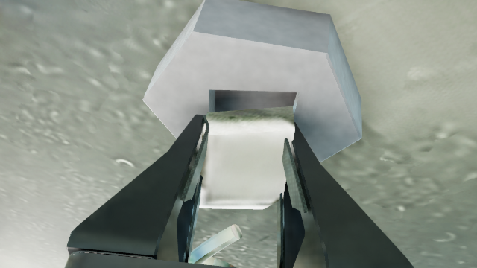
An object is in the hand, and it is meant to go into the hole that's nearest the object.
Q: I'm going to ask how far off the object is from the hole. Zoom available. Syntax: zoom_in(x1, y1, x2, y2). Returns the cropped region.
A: zoom_in(170, 70, 350, 250)
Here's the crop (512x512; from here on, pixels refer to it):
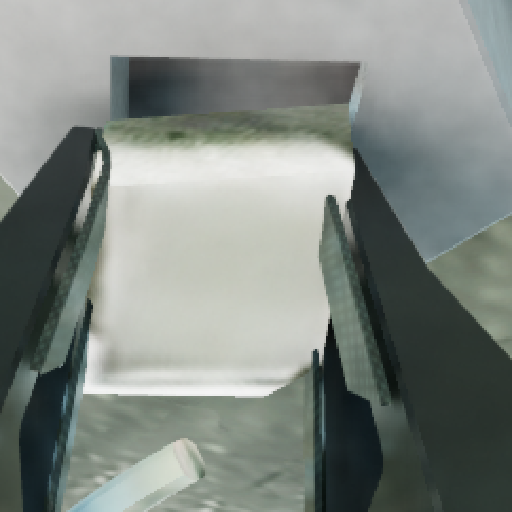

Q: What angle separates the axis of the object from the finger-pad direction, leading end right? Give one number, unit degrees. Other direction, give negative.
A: 0

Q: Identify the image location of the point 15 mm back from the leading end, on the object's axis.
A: [209, 274]

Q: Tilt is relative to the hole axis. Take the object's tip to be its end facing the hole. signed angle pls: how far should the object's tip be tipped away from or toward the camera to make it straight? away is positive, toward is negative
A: -17°

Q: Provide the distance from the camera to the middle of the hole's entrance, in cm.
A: 17.7 cm

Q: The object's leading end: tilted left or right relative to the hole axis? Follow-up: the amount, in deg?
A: 5° left

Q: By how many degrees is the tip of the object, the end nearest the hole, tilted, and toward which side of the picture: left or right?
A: 5° to the left

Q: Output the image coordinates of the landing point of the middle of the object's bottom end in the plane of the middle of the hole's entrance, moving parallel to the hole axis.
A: [228, 142]

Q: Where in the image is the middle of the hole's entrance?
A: [227, 141]

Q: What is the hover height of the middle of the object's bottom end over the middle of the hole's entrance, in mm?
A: 13
